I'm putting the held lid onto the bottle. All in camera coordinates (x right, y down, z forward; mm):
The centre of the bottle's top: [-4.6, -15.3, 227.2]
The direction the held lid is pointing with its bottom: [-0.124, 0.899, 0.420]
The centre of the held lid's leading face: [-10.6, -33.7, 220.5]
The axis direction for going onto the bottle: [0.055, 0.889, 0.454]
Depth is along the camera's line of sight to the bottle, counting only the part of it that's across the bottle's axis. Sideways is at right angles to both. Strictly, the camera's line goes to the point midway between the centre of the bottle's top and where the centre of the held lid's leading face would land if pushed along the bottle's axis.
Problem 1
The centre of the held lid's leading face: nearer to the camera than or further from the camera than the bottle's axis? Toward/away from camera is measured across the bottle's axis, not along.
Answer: Further

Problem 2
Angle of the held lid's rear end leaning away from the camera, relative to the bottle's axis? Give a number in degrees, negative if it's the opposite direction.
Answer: 1.4

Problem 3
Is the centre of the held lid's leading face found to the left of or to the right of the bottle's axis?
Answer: Left

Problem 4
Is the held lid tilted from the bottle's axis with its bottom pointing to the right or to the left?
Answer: Left
